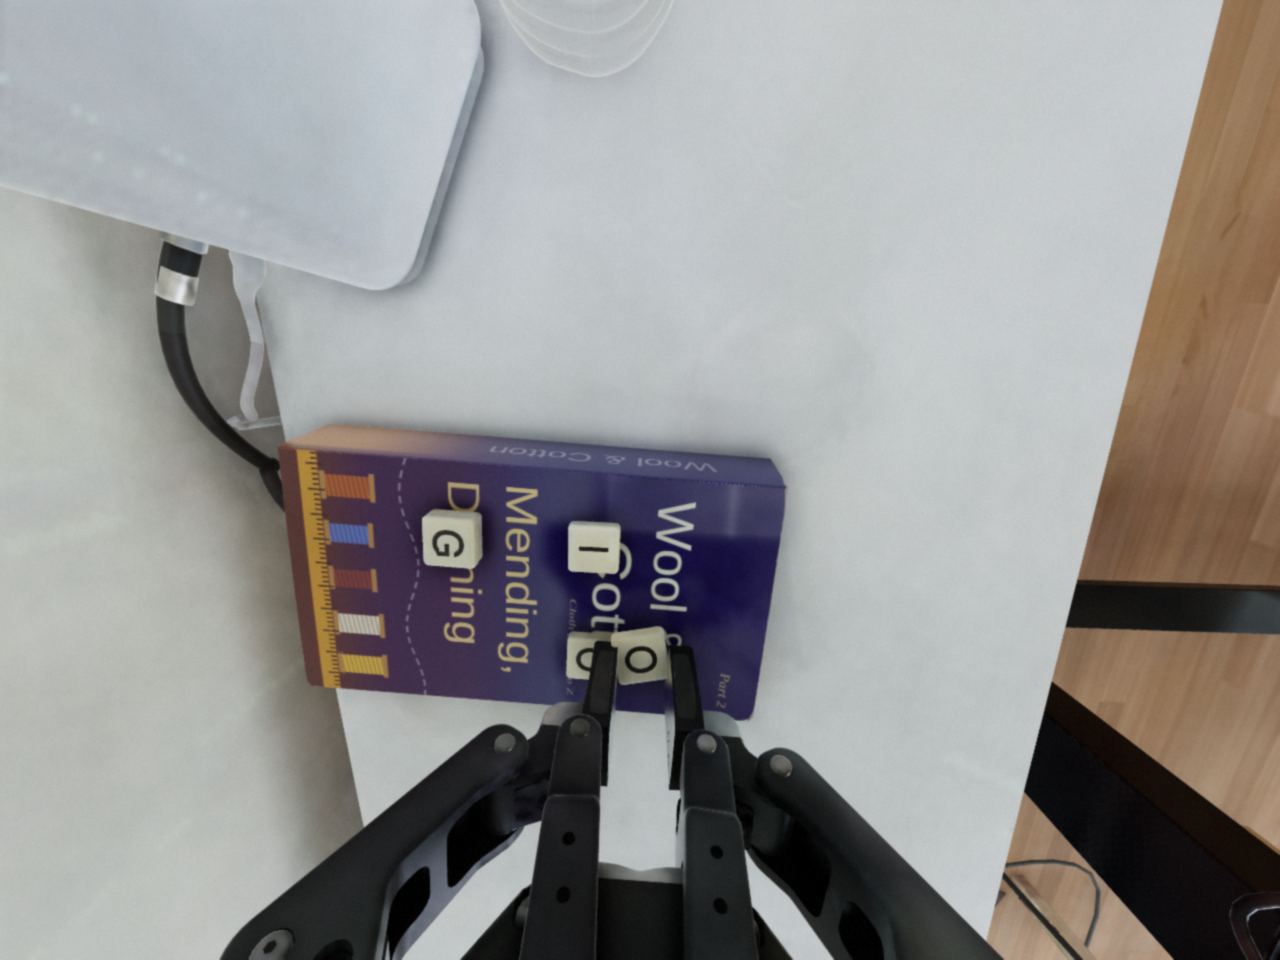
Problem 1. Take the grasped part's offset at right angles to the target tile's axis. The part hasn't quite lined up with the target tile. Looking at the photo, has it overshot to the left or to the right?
It has overshot to the right.
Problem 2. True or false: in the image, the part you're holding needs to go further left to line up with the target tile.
True
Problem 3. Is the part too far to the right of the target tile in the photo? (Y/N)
Y
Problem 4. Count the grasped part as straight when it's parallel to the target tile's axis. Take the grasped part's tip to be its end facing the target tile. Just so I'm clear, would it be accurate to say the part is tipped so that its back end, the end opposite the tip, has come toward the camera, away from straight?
Yes
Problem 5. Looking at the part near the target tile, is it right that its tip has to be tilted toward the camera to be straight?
Yes
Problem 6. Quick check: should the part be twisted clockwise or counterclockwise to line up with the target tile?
clockwise
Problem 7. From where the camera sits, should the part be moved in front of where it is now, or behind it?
behind
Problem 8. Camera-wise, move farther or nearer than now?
Farther
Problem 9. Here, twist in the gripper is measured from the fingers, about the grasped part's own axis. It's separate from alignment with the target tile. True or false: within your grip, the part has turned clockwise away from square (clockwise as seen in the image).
False
